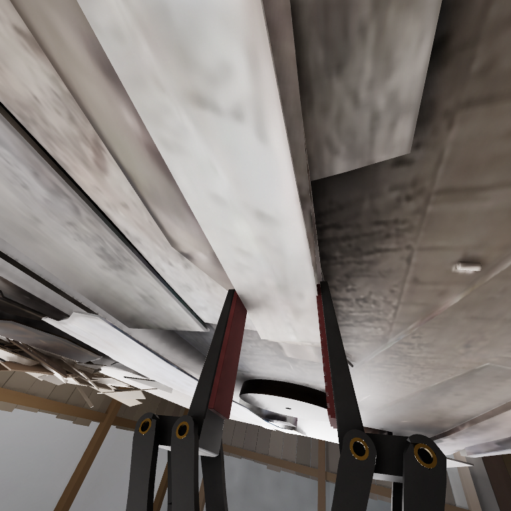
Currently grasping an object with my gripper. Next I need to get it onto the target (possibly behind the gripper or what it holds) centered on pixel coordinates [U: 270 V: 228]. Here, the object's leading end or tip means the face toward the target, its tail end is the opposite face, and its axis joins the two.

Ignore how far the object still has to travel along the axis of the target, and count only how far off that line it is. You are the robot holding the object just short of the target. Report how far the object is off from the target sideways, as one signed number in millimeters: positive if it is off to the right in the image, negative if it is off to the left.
-6.0 mm

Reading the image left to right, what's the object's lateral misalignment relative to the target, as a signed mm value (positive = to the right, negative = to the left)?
-6.0 mm

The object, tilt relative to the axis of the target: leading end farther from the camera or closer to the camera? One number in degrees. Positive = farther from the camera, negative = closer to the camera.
1

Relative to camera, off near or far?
Near

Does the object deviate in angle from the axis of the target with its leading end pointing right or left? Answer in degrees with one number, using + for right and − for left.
1

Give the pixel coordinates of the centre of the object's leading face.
(255, 239)

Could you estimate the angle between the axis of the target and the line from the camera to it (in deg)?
42°

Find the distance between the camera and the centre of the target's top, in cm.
13.7 cm

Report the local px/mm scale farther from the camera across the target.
1.2

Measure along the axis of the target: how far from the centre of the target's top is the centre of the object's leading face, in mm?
22.2 mm

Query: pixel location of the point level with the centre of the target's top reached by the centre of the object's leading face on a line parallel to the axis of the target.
(263, 213)
